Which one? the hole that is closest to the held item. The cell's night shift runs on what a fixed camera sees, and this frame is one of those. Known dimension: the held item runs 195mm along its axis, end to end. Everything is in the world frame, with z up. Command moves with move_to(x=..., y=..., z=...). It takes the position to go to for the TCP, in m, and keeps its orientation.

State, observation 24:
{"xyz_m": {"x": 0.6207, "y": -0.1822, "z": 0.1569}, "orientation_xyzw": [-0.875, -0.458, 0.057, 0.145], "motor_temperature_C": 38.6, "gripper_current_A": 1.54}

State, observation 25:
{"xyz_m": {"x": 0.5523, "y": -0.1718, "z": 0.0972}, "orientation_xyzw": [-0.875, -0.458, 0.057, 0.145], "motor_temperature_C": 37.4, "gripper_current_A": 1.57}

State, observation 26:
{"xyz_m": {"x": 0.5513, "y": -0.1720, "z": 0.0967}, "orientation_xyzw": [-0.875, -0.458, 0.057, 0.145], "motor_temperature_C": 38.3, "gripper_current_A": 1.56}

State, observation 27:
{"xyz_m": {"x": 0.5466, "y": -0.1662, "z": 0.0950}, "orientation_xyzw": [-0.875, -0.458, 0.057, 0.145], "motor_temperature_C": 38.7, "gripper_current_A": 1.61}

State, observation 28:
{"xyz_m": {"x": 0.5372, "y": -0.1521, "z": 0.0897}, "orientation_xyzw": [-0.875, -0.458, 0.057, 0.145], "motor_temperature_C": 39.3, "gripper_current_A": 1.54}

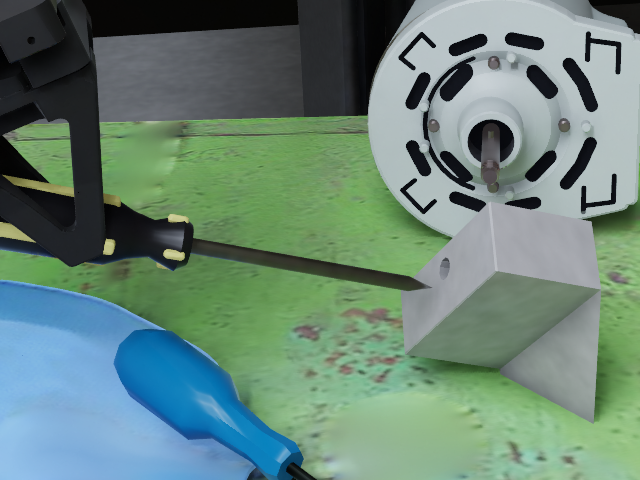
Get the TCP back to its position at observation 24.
move_to(x=0.6207, y=-0.1822, z=0.1569)
